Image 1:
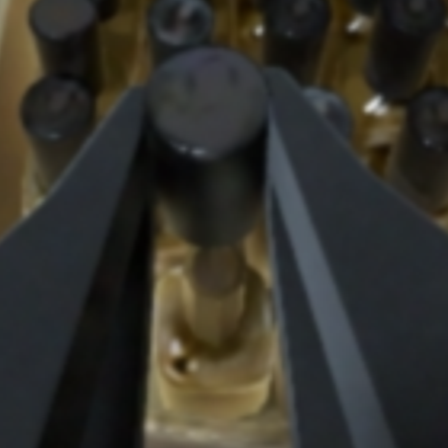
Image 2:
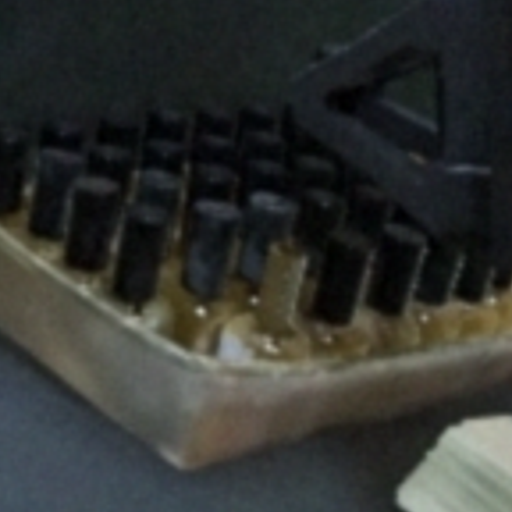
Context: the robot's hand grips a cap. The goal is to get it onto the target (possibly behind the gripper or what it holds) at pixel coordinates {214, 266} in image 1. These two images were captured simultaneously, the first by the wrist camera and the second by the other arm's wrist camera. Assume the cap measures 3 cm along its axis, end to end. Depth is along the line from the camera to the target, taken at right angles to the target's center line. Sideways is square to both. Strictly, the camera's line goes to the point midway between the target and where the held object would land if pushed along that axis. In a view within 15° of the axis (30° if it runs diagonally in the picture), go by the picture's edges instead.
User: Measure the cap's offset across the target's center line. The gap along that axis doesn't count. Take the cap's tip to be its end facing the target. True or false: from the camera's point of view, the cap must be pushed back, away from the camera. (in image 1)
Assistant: True
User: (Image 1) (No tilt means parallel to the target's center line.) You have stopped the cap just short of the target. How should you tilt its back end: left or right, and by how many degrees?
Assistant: Right, 2°
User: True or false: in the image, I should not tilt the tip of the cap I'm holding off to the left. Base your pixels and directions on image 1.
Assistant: False
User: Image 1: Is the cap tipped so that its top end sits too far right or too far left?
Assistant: left
